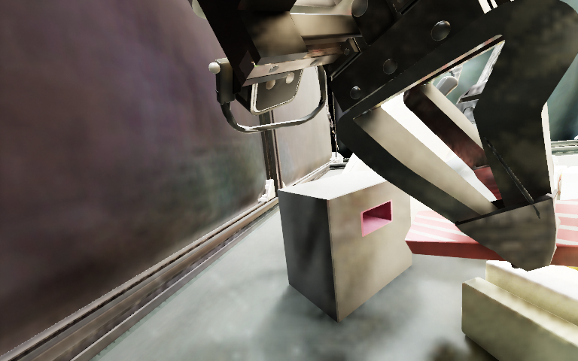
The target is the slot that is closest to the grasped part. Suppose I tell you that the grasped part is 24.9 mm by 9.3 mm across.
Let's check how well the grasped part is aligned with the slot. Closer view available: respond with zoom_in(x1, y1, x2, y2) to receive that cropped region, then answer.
zoom_in(278, 61, 578, 361)
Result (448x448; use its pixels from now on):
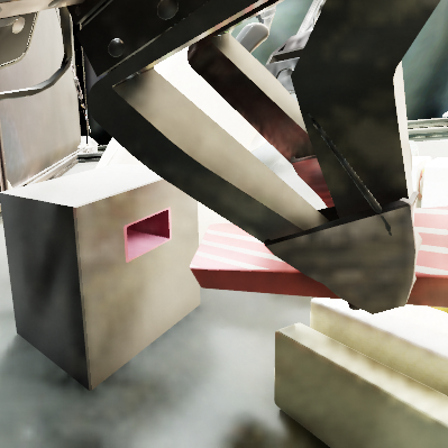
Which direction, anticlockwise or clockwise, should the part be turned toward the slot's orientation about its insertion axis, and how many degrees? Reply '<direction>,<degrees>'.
clockwise,23
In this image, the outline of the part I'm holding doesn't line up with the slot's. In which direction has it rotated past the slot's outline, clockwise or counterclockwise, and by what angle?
Counterclockwise, 23°.
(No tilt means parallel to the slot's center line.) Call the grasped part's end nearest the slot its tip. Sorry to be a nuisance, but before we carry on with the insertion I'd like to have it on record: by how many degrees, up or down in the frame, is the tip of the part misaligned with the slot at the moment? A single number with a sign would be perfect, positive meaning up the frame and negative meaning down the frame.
-14°
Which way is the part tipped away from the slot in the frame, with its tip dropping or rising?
dropping
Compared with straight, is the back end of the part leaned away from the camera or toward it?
Toward the camera
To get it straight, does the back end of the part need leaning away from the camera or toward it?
Away from the camera
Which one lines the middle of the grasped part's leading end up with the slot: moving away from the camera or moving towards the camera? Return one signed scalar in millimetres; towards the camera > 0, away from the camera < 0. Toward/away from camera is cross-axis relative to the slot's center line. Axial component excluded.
3
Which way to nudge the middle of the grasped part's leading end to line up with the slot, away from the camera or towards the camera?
towards
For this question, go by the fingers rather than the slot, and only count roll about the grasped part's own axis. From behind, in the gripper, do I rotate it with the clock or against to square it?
with
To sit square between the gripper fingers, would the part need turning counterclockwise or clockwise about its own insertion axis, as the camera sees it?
Clockwise
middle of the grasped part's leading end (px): (204, 254)
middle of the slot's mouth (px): (149, 233)
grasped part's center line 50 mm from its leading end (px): (417, 253)
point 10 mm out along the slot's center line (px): (172, 238)
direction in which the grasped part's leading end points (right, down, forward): [-0.55, 0.19, 0.81]
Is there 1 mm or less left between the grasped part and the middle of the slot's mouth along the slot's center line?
no
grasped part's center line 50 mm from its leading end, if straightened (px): (423, 308)
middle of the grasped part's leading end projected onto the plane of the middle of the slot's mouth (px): (152, 241)
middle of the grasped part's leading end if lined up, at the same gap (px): (202, 245)
